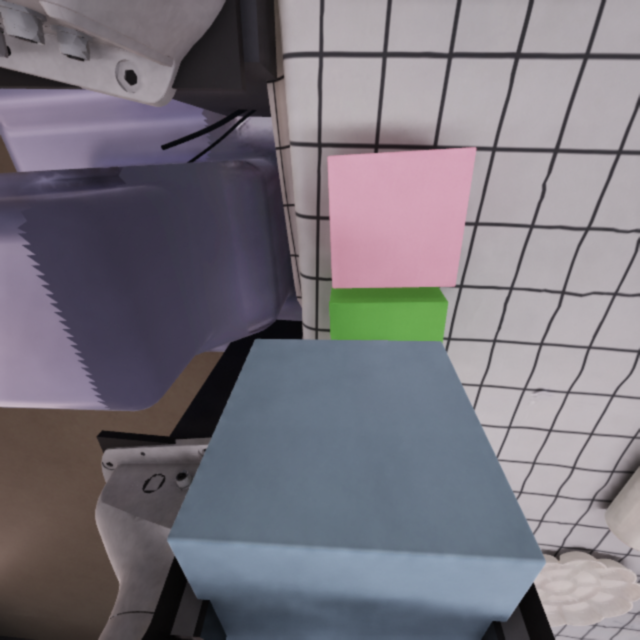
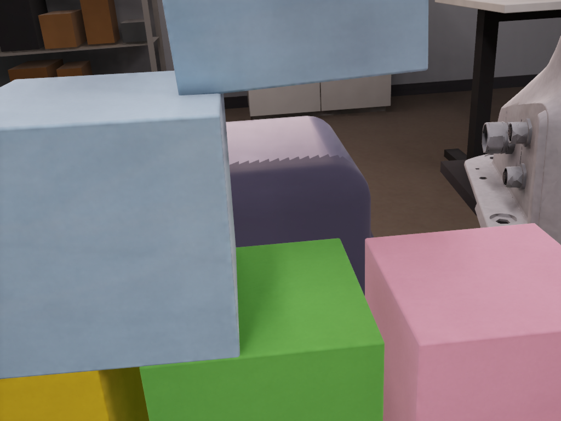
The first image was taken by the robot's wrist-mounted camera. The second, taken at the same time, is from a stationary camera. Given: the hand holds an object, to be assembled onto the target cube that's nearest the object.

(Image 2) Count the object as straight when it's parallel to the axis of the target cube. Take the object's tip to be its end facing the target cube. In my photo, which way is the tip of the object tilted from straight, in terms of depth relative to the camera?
Away from the camera
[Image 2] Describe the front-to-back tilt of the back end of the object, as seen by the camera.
Leaning toward the camera
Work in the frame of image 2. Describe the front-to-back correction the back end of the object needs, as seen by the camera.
Leaning away from the camera
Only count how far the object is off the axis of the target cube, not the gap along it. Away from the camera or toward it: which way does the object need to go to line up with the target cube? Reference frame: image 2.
toward
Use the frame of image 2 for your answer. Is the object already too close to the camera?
No
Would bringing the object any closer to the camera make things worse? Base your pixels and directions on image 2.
No
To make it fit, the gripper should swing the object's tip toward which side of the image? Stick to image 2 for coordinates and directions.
Left
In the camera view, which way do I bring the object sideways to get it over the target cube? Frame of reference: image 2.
To the left
